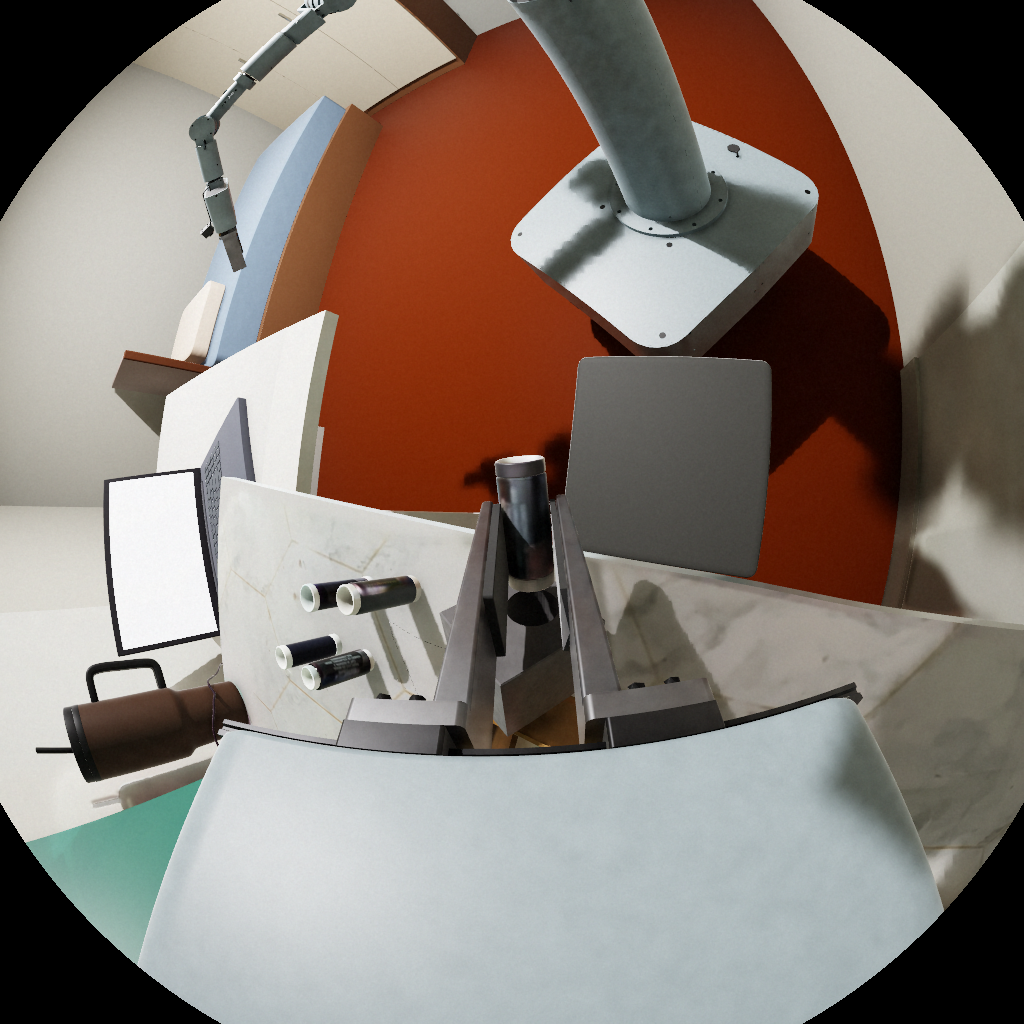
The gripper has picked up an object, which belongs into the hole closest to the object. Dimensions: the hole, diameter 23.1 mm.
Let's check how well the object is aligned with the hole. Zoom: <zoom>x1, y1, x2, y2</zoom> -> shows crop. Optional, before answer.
<zoom>420, 400, 710, 690</zoom>
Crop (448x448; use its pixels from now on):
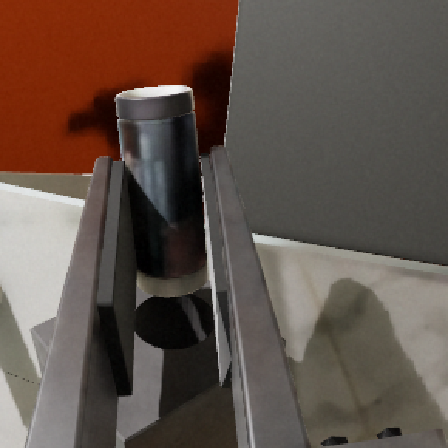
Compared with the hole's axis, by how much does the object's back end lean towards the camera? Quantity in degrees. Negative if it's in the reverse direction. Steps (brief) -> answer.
If it were straight, the object would be seen about 48° from end-on
It's seen about 64° from end-on
Its back end leans 64 - 48 = 16° away from the camera, so its leading end points towards the camera
Final answer: -16
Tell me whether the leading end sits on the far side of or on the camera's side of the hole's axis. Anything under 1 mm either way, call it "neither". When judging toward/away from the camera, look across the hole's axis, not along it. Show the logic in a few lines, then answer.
Leading end at [172, 281], hole at [173, 319]
Gap along the axis ≈ 12.0 mm
Pushed straight in, it lands at [173, 312]
Its miss has a component of 6.6 px away from the camera
Scale that way ≈ 2.48 px/mm
Offset = 6.6 / 2.48 = 2.7 mm
Final answer: far side
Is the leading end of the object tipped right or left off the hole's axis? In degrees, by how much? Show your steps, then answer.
Leading end at [172, 281]
50 mm back along its center line: [154, 97]
If it were straight, that would be at [166, 114]
The difference has a component of 11.9 px left
At about 4.21 px/mm, that's 11.9 / 4.21 = 2.8 mm
Its back end leans asin(2.8 / 50) = 3° that way, so its leading end points right
Final answer: right, 3°
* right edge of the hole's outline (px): [215, 317]
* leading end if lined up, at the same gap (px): [172, 287]
